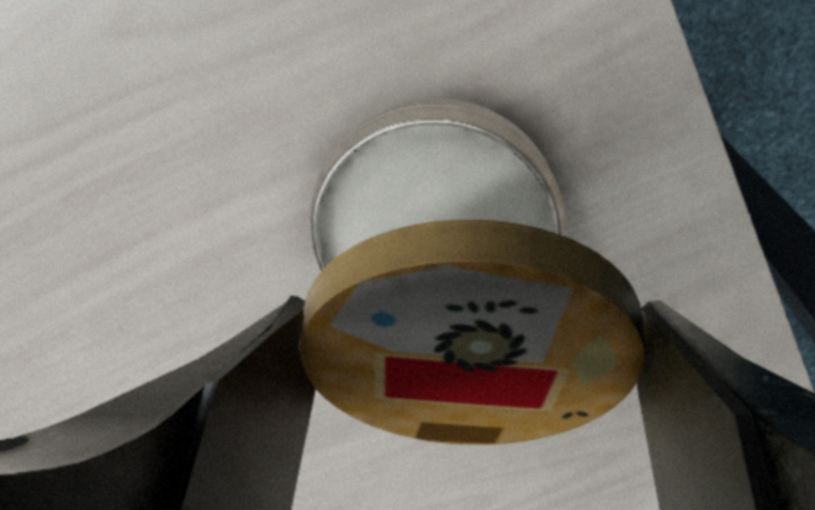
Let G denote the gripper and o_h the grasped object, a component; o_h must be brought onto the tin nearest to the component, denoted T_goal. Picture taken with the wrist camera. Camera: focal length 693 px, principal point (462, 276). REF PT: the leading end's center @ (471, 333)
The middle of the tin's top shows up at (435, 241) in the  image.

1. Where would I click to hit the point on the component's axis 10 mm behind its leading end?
(471, 374)
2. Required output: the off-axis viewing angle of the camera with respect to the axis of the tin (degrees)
26 degrees
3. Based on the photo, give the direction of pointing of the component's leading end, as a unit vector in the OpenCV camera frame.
[0.03, -0.78, 0.63]
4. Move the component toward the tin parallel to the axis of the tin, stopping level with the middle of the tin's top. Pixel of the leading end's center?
(475, 244)
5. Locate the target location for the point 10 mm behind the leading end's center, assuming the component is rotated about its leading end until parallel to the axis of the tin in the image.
(470, 361)
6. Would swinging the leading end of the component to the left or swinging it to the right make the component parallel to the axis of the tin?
Right
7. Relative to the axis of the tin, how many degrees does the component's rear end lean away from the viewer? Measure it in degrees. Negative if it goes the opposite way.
22
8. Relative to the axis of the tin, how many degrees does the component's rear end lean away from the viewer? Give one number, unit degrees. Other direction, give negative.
22
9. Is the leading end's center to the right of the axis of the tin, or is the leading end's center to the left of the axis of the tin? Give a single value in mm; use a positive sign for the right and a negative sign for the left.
10.6
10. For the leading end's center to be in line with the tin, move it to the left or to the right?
Left
